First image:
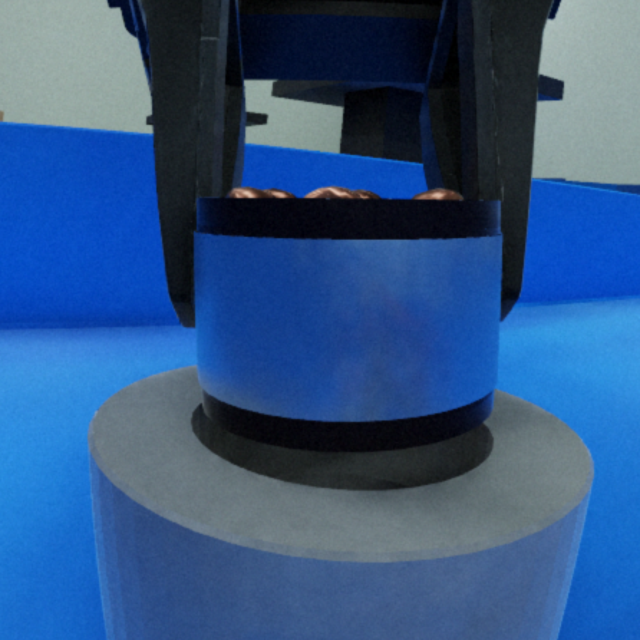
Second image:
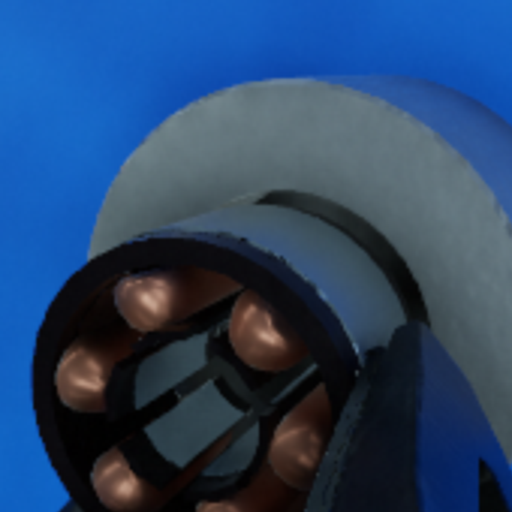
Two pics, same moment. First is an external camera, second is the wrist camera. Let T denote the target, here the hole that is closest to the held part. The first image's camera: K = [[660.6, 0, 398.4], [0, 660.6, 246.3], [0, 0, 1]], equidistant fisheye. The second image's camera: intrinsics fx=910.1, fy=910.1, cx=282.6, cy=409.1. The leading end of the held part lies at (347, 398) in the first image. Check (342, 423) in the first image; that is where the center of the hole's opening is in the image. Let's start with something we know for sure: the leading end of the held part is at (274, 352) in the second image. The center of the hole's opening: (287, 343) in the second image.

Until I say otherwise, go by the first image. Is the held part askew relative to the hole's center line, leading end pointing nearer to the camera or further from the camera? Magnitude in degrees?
Nearer, 1°
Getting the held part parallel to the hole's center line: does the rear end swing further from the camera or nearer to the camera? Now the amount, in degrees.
Nearer, 1°
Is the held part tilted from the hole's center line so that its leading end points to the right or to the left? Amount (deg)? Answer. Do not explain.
Right, 4°
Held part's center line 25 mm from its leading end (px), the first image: (348, 189)
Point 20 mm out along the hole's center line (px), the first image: (355, 260)
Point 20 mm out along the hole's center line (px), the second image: (207, 394)
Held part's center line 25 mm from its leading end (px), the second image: (180, 422)
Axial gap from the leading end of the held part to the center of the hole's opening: 3.2 mm
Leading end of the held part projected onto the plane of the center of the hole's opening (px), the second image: (285, 344)
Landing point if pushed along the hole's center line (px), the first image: (345, 423)
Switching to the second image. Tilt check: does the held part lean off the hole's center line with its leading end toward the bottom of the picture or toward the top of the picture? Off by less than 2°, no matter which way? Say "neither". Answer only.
neither
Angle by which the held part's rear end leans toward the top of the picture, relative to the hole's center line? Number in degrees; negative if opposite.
1
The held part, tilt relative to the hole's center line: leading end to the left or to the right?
Left
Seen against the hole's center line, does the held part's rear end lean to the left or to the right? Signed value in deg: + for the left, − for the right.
-4
